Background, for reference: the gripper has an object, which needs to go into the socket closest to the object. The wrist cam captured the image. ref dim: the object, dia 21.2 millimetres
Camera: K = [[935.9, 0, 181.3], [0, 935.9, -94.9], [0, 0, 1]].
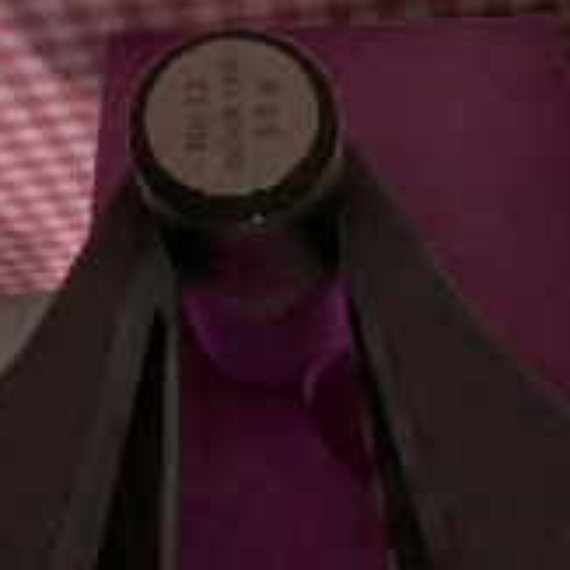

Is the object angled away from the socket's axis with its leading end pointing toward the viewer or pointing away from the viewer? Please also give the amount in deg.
1° toward

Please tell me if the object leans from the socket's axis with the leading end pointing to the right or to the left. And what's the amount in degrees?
1° right

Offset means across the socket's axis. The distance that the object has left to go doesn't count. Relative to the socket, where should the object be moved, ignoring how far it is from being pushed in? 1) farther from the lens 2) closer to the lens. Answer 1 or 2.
2

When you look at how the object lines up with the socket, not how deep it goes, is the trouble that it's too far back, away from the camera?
Yes

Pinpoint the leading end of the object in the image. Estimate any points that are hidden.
x=266, y=301

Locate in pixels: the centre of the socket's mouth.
x=403, y=381

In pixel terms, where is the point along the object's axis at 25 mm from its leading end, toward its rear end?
x=252, y=229

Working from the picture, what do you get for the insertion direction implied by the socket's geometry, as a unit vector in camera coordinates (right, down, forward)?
[0.12, 0.64, 0.76]

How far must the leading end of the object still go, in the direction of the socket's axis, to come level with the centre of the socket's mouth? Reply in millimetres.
Unclear from nearly end-on: probably 0 to 6 mm. A look from the side would settle it.

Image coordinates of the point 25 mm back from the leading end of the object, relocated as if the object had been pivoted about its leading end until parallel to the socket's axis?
x=256, y=234

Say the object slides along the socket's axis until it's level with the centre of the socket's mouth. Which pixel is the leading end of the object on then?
x=267, y=306

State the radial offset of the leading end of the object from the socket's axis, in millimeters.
20
